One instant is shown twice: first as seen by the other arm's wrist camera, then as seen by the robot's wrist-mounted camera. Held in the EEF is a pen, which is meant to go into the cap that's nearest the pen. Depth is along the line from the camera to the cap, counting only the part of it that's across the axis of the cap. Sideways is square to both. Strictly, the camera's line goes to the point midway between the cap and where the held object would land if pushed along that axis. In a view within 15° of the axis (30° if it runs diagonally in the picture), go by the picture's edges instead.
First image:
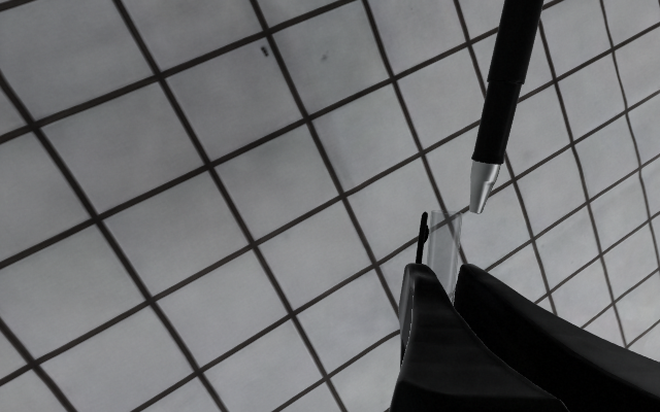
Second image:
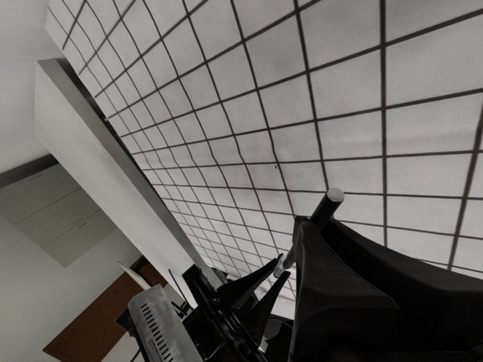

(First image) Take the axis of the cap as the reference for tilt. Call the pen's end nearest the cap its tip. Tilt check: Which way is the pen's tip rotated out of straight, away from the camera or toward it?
The tip is rotated 7° away from the camera.
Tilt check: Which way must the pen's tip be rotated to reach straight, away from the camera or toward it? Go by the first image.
The tip must be rotated 7° toward the camera.
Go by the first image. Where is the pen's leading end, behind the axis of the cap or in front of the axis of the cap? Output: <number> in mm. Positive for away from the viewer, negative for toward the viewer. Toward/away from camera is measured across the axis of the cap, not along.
-6
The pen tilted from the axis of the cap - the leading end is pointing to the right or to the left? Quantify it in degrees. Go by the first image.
Left, 6°
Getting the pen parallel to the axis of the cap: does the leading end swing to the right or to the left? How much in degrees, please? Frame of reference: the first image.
Right, 6°
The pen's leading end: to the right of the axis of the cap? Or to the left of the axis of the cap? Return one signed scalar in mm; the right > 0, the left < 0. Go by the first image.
8
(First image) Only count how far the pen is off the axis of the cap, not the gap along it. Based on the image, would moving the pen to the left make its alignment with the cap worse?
No
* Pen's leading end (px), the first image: (475, 212)
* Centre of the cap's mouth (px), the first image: (446, 212)
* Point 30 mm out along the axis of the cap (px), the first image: (455, 116)
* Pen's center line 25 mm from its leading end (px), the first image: (494, 127)
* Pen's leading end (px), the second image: (284, 268)
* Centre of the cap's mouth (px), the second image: (285, 259)
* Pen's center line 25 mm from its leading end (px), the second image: (289, 261)
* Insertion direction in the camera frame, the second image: [-0.08, 0.72, 0.69]
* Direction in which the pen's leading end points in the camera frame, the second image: [0.00, 0.62, 0.79]
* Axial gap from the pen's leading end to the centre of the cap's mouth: 1 mm
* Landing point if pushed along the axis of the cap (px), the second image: (284, 268)
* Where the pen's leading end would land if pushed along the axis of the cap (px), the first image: (474, 216)
